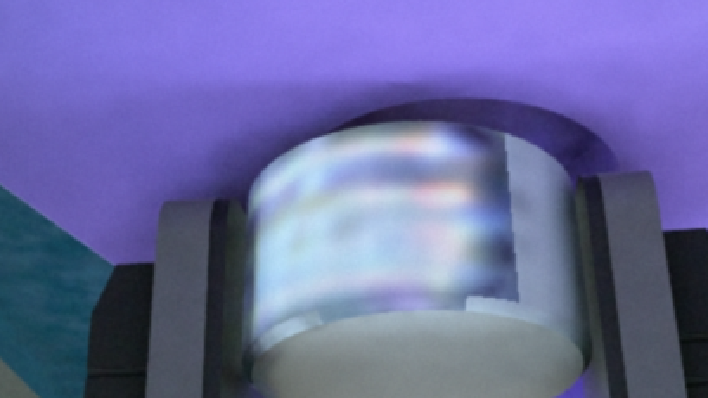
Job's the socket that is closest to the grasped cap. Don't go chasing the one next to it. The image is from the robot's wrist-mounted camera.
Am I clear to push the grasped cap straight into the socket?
No. Swing the grasped cap's rear end 2° toward the camera, pivoting on its leading end. Move the grasped cap 4.5 mm right and 4.1 mm away from the camera. Then push it straight in.
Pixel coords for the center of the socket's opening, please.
[454, 198]
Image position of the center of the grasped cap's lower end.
[412, 210]
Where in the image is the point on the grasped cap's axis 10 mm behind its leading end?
[416, 299]
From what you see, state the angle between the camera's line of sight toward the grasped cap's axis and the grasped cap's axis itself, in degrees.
62
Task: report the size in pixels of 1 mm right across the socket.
9.3
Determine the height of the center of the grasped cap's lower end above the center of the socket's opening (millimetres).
3.6
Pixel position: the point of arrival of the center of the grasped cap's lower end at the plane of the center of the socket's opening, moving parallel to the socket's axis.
[410, 181]
